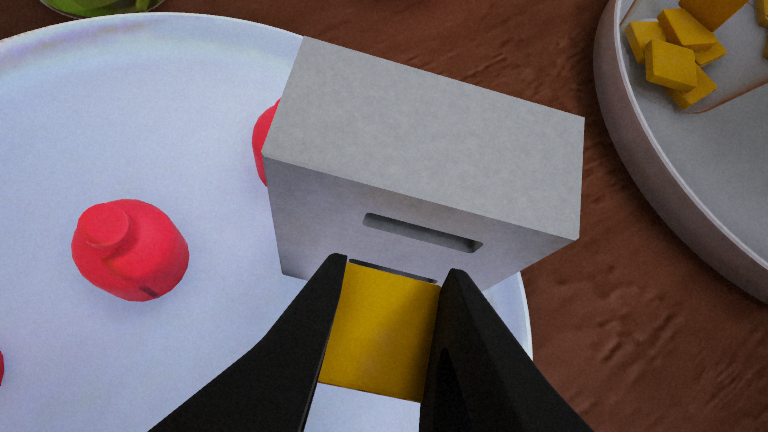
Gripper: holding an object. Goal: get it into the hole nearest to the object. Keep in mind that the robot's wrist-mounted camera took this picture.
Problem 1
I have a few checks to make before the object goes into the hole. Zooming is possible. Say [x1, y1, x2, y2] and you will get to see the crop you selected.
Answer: [280, 160, 540, 420]
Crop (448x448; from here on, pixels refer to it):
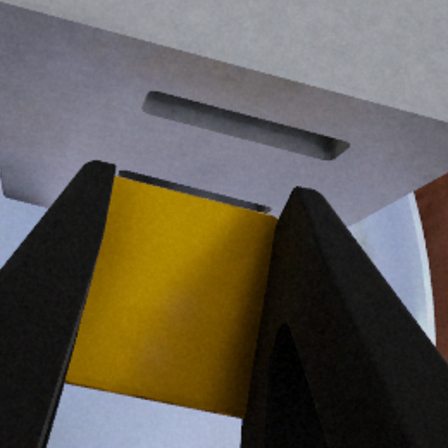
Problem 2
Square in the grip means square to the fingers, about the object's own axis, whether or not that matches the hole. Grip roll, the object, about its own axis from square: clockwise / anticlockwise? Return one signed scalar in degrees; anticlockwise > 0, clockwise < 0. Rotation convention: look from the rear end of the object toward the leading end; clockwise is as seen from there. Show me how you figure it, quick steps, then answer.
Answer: Across its leading end, its midline runs from (99, 174) to (280, 220)
Square in the fingers, that would run from (98, 176) to (283, 218)
So it's rolled about 6° clockwise
So: -6
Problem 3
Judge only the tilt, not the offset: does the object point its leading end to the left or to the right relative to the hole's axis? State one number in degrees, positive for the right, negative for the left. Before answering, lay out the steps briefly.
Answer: Leading end at (191, 197)
20 mm back along its center line: (157, 373)
If it were straight, that would be at (154, 372)
The difference has a component of 2.7 px to the right
At about 9.15 px/mm, that's 2.7 / 9.15 = 0.3 mm
Its rear end leans asin(0.3 / 20) = 1° that way, so its leading end points to the left
So: -1
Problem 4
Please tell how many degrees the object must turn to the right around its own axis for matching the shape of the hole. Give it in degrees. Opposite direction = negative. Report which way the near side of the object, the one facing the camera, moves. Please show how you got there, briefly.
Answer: Across its leading end, its midline runs from (99, 174) to (280, 220)
Matched to the hole, that would run from (98, 176) to (283, 218)
So it's rolled about 6° to the right
So: -6
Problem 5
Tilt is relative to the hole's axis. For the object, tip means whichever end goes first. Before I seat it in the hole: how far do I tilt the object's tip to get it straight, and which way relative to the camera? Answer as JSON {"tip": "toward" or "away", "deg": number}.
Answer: {"tip": "away", "deg": 4}
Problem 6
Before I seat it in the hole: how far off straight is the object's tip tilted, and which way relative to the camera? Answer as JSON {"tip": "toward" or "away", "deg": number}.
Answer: {"tip": "toward", "deg": 4}
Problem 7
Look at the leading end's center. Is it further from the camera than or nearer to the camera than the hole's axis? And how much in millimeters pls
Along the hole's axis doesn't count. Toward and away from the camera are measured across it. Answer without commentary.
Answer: 0.1 mm nearer
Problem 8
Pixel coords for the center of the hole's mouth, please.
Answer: (244, 127)
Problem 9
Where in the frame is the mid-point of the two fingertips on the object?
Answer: (191, 211)
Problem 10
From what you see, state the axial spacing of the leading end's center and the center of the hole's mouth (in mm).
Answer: 10.2
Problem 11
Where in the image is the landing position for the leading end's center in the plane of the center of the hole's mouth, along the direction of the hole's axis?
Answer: (208, 119)
